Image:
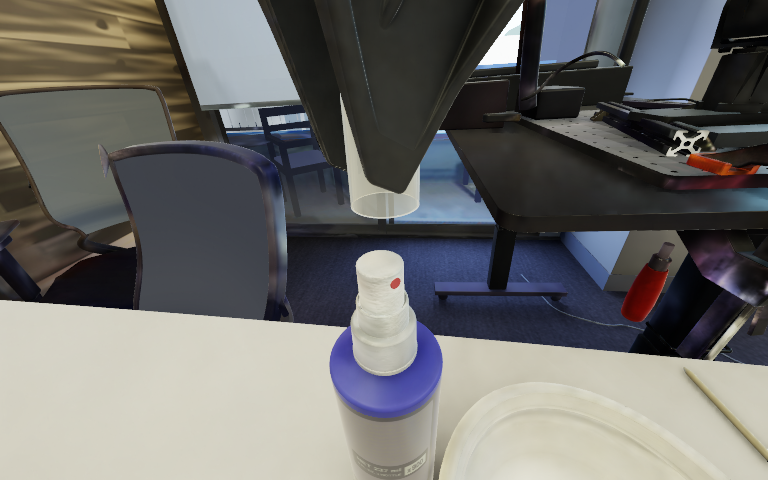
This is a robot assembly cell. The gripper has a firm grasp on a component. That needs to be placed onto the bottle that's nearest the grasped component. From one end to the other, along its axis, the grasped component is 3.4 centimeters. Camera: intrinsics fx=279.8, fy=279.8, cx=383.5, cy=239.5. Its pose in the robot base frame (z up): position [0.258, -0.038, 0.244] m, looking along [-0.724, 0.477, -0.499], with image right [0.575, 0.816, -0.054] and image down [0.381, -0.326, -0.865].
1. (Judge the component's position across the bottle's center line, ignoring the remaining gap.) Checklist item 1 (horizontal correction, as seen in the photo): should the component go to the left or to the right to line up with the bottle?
Left
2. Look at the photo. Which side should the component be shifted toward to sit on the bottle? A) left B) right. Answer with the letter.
A
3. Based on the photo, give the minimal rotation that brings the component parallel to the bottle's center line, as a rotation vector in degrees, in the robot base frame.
[1, 0, 0]
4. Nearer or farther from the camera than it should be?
farther
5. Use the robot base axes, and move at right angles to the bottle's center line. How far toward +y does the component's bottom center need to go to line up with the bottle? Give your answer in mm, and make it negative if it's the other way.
-3.4
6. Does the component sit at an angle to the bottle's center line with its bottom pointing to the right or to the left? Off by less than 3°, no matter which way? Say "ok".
ok
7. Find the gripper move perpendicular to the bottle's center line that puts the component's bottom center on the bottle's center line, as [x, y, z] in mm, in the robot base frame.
[-0.5, -3.4, 0.0]
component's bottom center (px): (385, 204)
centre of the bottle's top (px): (379, 261)
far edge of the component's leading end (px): (383, 192)
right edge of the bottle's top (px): (403, 260)
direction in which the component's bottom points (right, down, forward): [0.04, 0.87, 0.50]
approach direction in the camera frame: [0.05, 0.87, 0.50]
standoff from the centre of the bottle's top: 21.6 mm
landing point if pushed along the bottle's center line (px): (388, 259)
